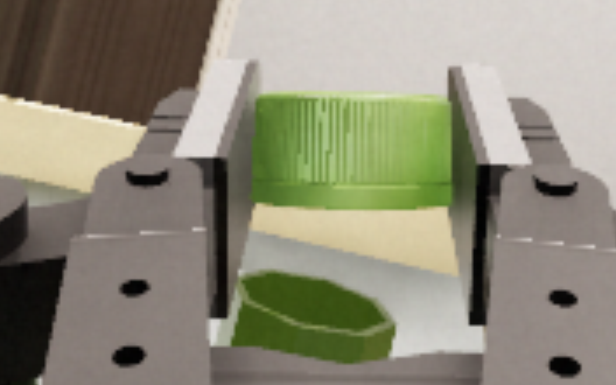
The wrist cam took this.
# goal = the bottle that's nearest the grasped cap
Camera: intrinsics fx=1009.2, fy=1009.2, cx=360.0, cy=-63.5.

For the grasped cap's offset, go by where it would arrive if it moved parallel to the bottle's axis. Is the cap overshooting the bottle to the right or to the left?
right

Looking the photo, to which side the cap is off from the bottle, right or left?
Right

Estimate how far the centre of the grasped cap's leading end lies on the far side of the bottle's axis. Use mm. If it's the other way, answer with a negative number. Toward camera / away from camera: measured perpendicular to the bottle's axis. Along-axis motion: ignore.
+4.3

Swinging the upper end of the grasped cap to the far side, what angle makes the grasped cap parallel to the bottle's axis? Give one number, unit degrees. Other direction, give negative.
-7

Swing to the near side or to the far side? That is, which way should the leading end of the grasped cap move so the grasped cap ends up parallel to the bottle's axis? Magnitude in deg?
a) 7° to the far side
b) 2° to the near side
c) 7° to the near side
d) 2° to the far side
a

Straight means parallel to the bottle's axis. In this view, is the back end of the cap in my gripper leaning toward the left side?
Yes

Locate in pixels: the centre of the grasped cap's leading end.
(351, 201)

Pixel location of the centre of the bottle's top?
(313, 300)

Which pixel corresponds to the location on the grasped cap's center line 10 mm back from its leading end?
(352, 133)

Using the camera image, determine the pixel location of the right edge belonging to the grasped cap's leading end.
(452, 203)

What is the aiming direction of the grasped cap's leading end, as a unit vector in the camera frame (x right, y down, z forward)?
[-0.02, 0.98, -0.18]

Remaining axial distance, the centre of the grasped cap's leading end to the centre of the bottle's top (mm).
14.1 mm

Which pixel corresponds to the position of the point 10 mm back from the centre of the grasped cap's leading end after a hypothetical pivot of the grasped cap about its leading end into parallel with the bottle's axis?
(367, 136)

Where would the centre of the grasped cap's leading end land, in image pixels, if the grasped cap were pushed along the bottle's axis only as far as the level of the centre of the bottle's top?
(328, 295)

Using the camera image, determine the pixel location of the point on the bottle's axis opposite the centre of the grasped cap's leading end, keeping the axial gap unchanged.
(337, 204)

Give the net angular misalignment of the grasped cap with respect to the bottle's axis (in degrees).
15°
